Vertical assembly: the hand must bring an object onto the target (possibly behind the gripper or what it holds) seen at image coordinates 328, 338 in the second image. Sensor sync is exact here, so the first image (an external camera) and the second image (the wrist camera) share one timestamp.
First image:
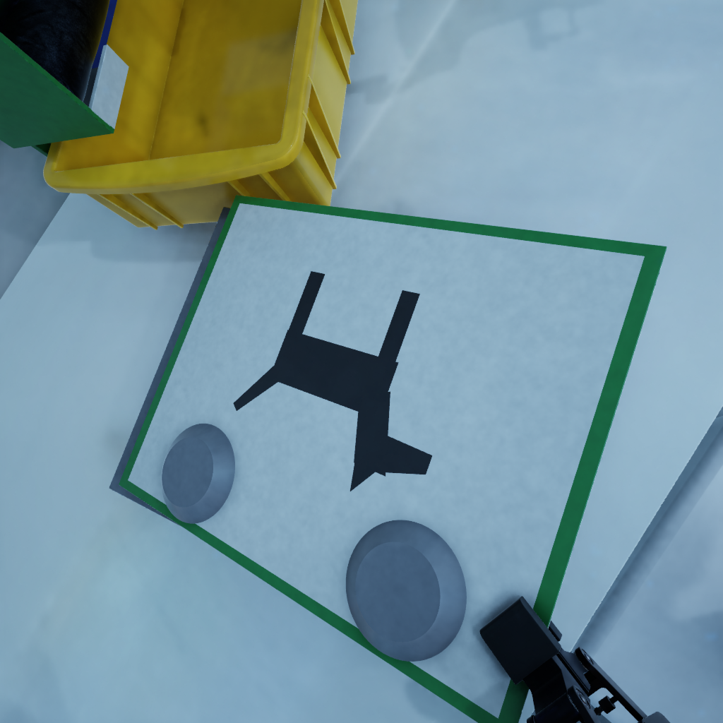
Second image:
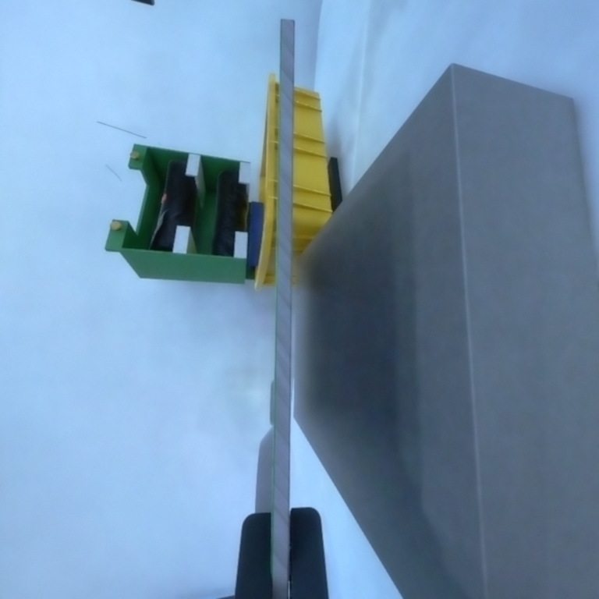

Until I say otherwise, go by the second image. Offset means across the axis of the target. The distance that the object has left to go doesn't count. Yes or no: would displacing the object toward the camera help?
No
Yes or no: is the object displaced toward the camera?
Yes
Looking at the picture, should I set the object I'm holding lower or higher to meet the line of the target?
lower
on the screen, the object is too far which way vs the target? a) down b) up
b
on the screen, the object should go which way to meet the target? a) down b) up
a
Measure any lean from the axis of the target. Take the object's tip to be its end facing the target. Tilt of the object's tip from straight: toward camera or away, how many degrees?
Toward, 8.8°
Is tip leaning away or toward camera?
toward
